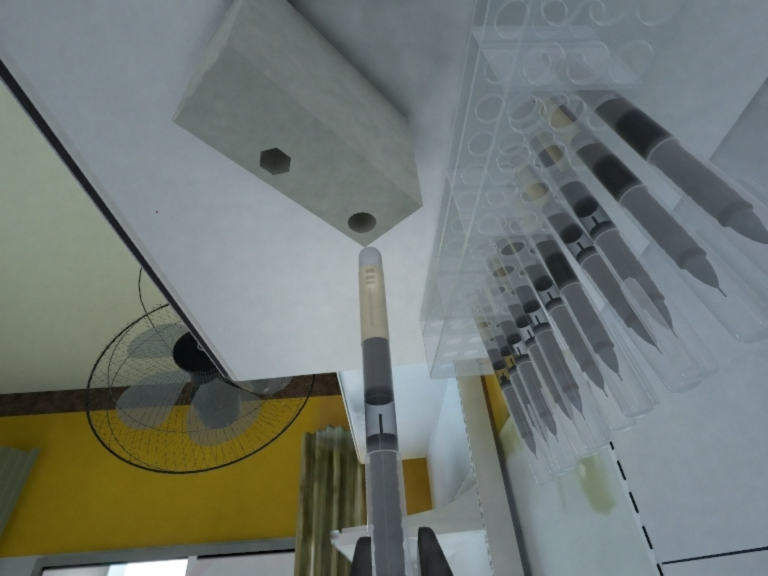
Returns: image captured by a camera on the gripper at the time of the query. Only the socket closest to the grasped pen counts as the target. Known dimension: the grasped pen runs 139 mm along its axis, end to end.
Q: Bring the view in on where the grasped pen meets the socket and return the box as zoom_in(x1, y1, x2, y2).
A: zoom_in(260, 180, 420, 340)
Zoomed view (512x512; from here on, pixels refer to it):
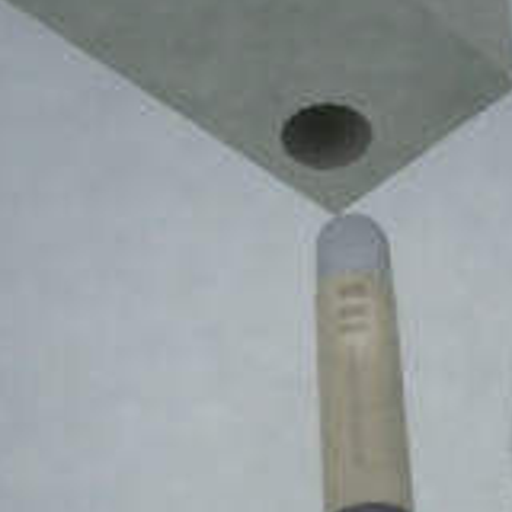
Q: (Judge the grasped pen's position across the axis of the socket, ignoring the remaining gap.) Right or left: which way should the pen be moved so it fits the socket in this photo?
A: left
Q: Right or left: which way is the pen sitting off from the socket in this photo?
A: right
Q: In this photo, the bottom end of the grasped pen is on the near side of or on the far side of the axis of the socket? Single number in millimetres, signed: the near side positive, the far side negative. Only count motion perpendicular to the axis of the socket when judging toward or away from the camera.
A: -8
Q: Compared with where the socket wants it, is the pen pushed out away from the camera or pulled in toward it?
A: Pushed out
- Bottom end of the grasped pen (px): [350, 231]
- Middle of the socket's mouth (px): [326, 137]
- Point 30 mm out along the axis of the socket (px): [334, 319]
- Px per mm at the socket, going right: 7.8
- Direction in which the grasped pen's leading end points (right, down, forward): [-0.07, -0.79, 0.60]
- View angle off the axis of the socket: 44°
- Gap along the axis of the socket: 9 mm
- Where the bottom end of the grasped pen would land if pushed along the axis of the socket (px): [348, 181]
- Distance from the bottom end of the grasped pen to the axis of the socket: 9 mm
